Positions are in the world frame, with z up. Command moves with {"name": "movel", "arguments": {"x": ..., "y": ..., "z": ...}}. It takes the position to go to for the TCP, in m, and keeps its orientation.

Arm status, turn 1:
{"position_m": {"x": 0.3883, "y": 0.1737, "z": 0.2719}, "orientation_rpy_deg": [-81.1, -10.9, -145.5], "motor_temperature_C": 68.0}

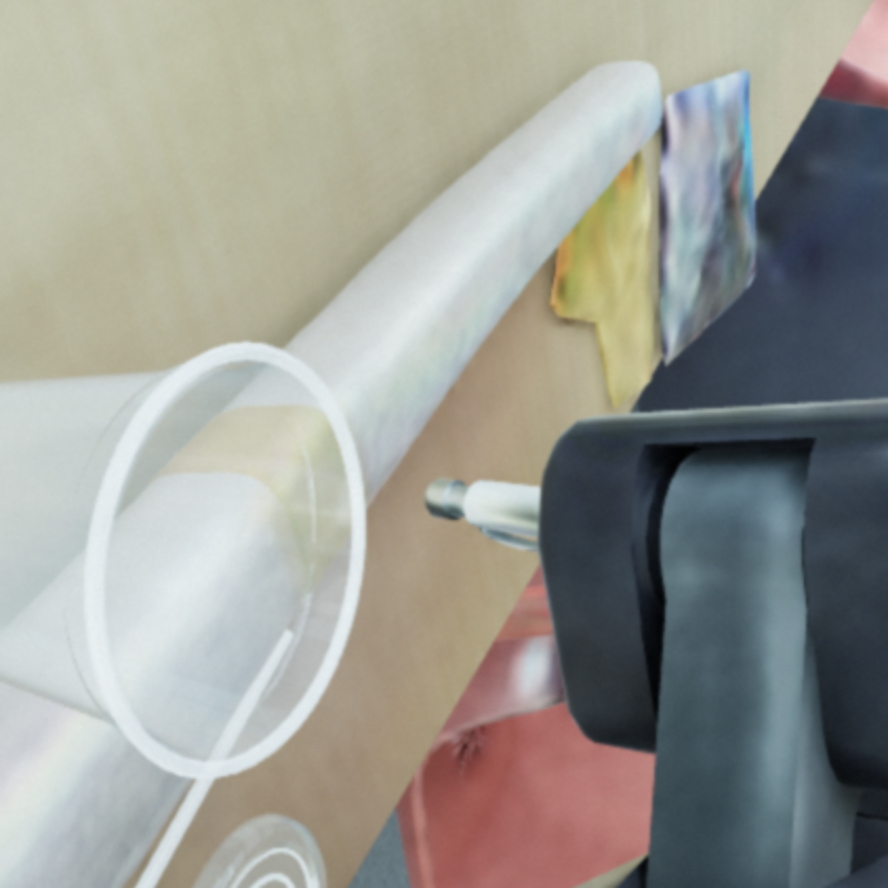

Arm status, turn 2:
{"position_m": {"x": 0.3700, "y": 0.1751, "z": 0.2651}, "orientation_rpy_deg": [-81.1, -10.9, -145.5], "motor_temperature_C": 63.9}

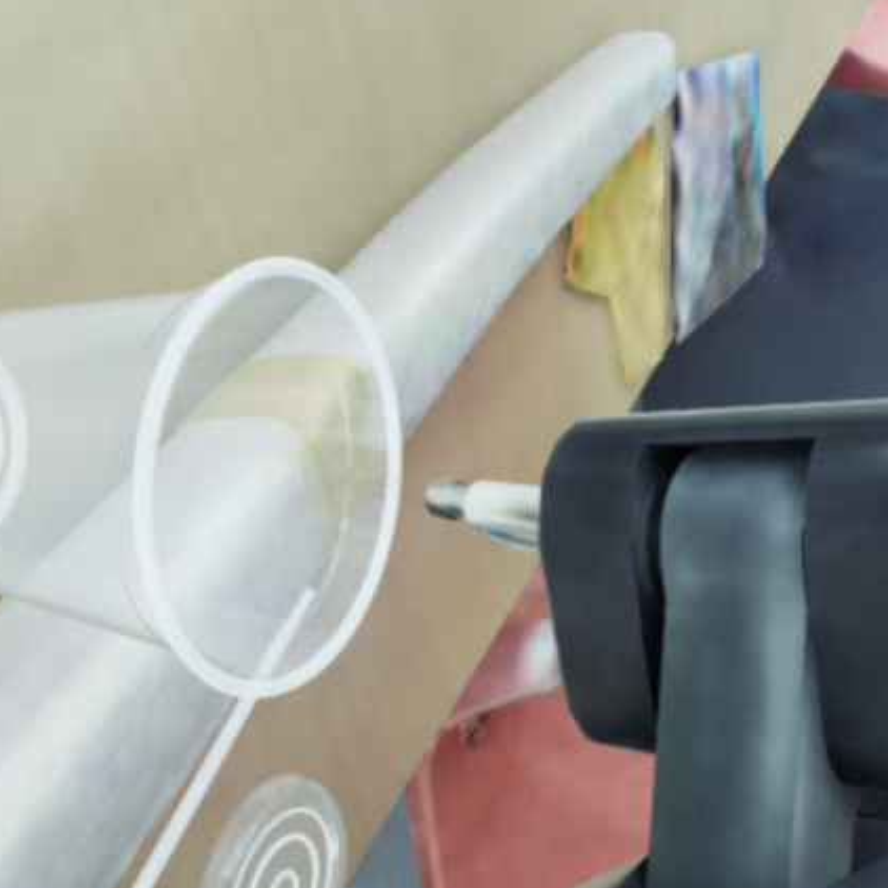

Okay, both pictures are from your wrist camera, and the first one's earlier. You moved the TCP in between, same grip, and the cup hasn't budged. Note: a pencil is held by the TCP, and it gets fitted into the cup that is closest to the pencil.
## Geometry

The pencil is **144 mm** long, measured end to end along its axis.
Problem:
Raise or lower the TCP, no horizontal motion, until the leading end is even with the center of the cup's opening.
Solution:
{"name": "movel", "arguments": {"x": 0.3700, "y": 0.1751, "z": 0.2349}}

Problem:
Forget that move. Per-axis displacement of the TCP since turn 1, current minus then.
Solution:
{"x": -0.0183, "y": 0.0014, "z": -0.0068}

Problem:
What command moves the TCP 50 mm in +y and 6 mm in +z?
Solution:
{"name": "movel", "arguments": {"x": 0.3700, "y": 0.2251, "z": 0.2711}}
